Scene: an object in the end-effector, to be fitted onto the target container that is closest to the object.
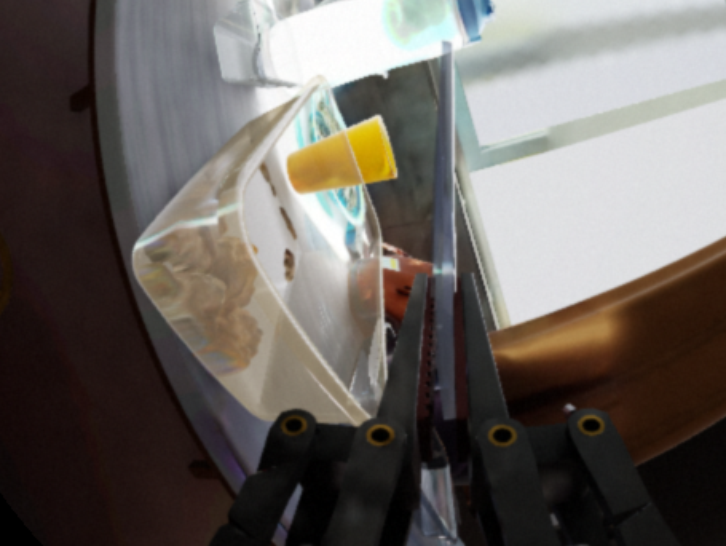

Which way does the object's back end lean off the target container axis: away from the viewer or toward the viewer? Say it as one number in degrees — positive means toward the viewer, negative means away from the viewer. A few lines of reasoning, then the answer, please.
If it were straight, the object would be seen about 89° from end-on
It's seen about 88° from end-on
Its back end leans 89 - 88 = 1° toward the viewer, so its leading end points away from the viewer
Answer: 1

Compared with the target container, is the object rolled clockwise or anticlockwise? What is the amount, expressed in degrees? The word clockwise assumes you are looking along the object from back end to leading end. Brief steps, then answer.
Across its leading end, its midline runs from [438, 388] to [441, 120]
Matched to the target container, that would run from [436, 360] to [442, 148]
So it's rolled about 14° anticlockwise
Answer: anticlockwise, 14°

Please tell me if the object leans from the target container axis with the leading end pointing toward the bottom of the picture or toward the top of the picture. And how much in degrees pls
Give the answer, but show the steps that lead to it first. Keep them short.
Leading end at [439, 215]
10 mm back along its center line: [454, 215]
If it were straight, that would be at [453, 211]
The difference has a component of 3.8 px toward the bottom of the picture
At about 1.43 px/mm, that's 3.8 / 1.43 = 2.7 mm
Its back end leans asin(2.7 / 10) = 16° that way, so its leading end points toward the top of the picture
Answer: up, 16°

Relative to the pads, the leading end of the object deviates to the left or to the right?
left
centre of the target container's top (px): [342, 223]
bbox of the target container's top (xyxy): [214, 68, 394, 453]
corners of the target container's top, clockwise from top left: [325, 68], [381, 229], [394, 453], [214, 200]
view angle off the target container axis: 75°
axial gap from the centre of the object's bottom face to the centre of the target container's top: 68.3 mm
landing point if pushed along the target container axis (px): [348, 240]
